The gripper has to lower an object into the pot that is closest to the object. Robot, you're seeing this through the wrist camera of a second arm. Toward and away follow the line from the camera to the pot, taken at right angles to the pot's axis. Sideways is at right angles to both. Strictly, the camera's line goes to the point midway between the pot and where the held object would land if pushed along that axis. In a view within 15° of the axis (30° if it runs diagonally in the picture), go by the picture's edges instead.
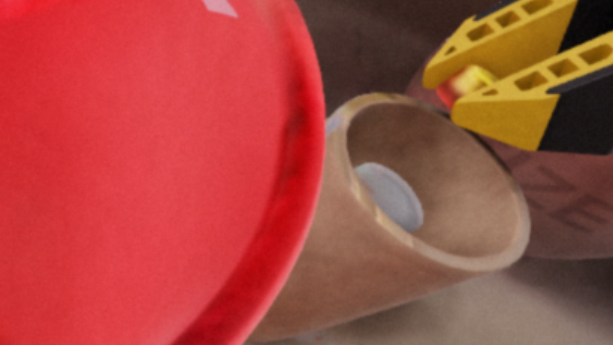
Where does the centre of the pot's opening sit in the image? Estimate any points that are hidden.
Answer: [432, 174]
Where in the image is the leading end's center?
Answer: [457, 104]
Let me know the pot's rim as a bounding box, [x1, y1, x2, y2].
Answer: [346, 101, 519, 257]
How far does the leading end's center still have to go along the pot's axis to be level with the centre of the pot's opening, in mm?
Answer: 28.6 mm
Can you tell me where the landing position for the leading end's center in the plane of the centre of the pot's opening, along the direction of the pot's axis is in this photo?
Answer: [408, 135]
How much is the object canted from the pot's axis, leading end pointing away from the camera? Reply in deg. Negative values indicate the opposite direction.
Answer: -13
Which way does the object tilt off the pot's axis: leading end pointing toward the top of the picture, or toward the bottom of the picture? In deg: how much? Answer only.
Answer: 2 degrees down
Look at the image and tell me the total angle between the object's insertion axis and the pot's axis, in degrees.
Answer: 13
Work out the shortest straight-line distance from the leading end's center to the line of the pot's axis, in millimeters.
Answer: 29.0
